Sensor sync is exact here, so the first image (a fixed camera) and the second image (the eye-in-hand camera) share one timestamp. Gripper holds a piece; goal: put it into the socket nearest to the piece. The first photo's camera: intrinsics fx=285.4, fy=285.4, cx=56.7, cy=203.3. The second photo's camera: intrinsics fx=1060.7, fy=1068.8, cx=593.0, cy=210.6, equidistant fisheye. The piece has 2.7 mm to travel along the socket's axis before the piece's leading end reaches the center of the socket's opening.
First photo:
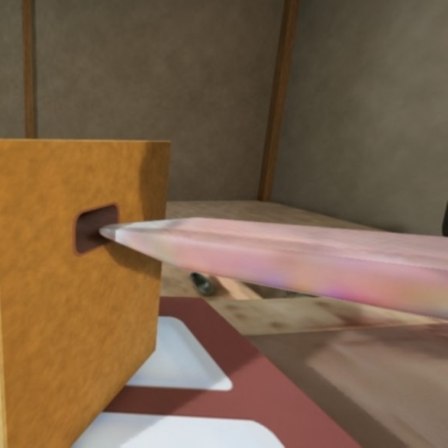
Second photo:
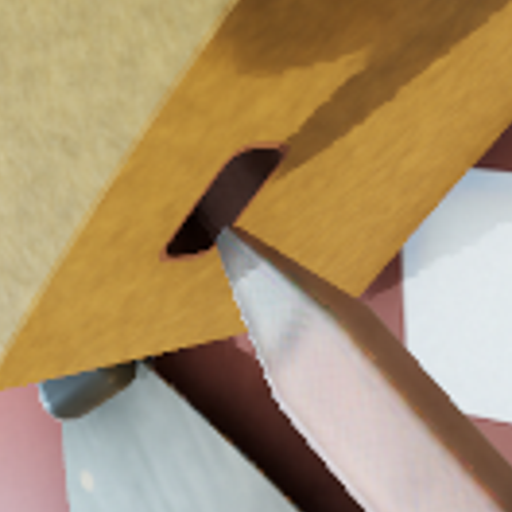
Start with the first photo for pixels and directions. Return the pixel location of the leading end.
(101, 229)
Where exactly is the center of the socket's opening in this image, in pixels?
(98, 227)
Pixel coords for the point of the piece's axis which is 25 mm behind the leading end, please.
(205, 243)
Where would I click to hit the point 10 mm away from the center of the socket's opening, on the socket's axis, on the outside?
(130, 235)
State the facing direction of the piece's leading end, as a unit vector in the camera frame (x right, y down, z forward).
[-0.77, -0.06, 0.64]
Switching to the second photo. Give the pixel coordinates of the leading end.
(223, 231)
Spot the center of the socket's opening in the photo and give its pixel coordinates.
(223, 203)
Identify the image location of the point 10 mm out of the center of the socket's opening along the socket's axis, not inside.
(267, 261)
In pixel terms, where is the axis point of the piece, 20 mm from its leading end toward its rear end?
(314, 344)
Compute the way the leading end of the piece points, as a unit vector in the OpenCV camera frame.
[-0.68, -0.67, 0.29]
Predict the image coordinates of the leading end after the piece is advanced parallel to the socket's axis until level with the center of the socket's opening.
(211, 216)
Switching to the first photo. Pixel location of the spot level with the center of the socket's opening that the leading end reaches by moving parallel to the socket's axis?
(93, 227)
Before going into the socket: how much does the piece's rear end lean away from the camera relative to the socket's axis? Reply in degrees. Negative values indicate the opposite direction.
2
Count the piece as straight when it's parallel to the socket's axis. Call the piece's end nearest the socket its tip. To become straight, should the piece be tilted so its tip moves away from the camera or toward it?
It should be tilted so its tip moves away from the camera.
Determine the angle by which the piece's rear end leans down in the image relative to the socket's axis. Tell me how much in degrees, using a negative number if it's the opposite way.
-5
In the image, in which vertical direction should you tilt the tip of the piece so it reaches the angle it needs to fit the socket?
Up
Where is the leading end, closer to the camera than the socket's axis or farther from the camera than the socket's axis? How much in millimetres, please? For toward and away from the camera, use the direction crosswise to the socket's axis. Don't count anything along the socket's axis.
2.3 mm closer
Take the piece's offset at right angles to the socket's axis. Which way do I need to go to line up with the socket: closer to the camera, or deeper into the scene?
Deeper into the scene.
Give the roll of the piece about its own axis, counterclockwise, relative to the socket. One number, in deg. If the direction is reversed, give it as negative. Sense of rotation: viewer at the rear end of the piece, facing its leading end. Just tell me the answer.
2
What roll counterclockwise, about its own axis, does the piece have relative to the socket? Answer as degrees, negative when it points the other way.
2
